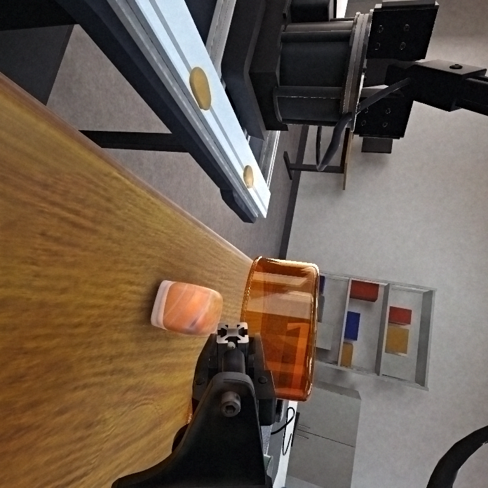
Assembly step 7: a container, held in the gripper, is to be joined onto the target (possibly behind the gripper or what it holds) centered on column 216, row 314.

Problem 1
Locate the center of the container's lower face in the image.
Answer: (252, 322)
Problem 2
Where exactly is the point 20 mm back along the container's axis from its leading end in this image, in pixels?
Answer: (284, 326)
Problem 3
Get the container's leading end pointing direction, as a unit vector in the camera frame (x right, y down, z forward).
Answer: [-0.98, -0.07, 0.21]
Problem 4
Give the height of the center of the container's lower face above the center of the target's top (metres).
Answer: 0.022
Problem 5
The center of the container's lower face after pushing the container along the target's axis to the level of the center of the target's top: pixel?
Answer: (220, 315)
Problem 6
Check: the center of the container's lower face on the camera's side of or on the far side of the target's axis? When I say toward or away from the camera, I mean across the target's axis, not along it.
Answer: far side
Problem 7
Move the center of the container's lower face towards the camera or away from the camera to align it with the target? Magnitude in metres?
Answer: 0.009 m towards
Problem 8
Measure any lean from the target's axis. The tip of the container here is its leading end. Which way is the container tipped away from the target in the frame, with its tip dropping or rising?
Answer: dropping
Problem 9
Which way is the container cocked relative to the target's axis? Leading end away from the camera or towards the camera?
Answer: towards
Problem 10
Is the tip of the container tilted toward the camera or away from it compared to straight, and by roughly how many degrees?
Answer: Toward the camera, 4.2°
